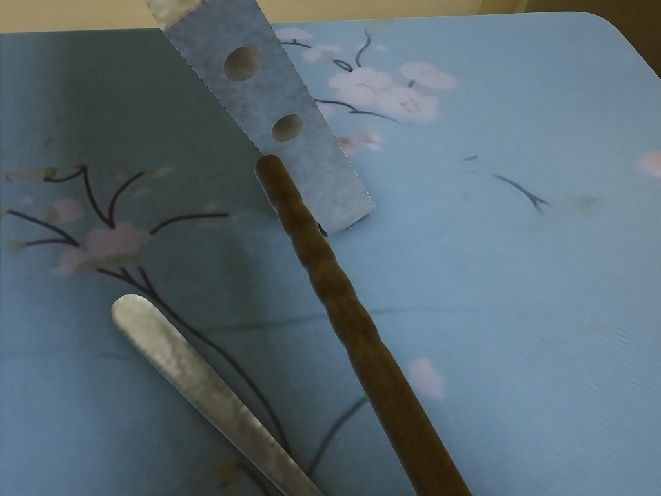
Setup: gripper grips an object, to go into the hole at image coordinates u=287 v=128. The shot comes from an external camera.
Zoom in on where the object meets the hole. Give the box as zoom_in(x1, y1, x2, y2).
zoom_in(170, 80, 360, 270)
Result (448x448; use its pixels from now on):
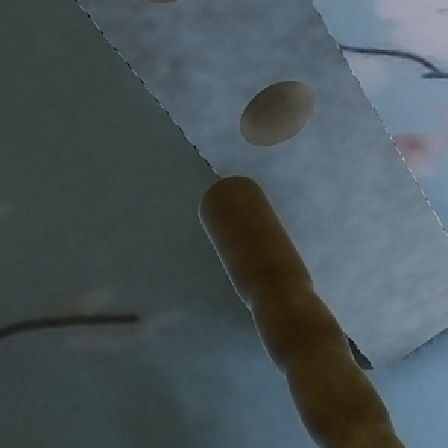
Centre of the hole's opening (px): (277, 114)
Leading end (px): (229, 201)
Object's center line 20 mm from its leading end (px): (287, 310)
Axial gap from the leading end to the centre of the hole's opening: 8.9 mm
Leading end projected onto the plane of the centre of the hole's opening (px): (197, 148)

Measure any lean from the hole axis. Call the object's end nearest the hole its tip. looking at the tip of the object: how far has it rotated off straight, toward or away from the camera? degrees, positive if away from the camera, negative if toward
+13°

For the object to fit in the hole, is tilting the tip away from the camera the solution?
No

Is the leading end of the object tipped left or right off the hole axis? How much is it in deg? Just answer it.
2° right

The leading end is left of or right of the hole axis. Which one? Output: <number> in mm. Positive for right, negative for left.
-9.9

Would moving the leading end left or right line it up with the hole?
Right
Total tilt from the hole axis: 13°
